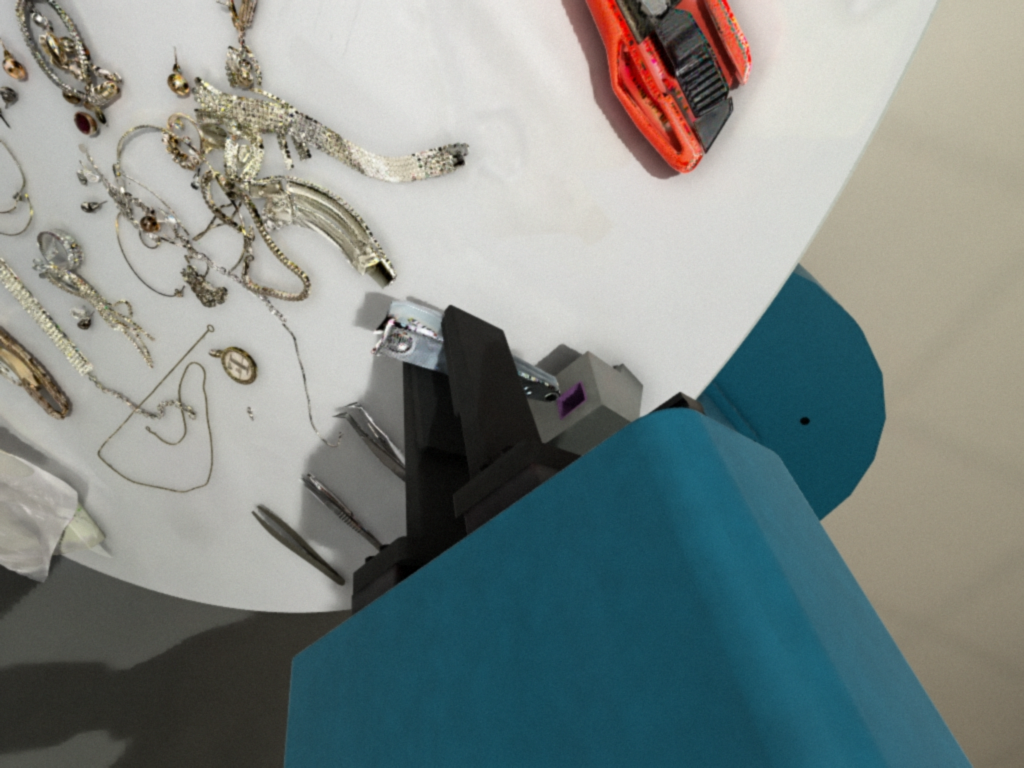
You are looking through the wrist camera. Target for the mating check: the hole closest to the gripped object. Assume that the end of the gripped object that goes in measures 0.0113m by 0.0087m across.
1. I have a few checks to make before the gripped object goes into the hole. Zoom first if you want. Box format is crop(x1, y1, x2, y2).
crop(510, 340, 610, 440)
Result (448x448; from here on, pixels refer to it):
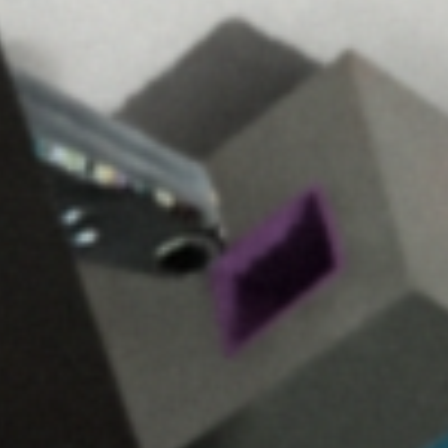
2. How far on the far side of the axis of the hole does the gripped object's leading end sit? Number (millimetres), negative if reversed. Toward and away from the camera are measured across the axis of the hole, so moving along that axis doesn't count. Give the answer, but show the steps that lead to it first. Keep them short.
Leading end at (208, 239), hole at (274, 268)
Gap along the axis ≈ 7.7 mm
Pushed straight in, it lands at (265, 272)
Its miss has a component of 5.5 px further from the camera
Scale that way ≈ 6.87 px/mm
Offset = 5.5 / 6.87 = 0.8 mm
So: 0.8
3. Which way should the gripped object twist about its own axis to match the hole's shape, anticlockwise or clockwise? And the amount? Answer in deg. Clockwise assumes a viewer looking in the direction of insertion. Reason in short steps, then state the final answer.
Across its leading end, its midline runs from (186, 256) to (231, 222)
Matched to the hole, that would run from (186, 258) to (231, 220)
So it's rolled about 4° clockwise
So: 4° anticlockwise
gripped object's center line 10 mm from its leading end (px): (126, 204)
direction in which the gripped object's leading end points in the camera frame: [0.78, 0.32, 0.54]
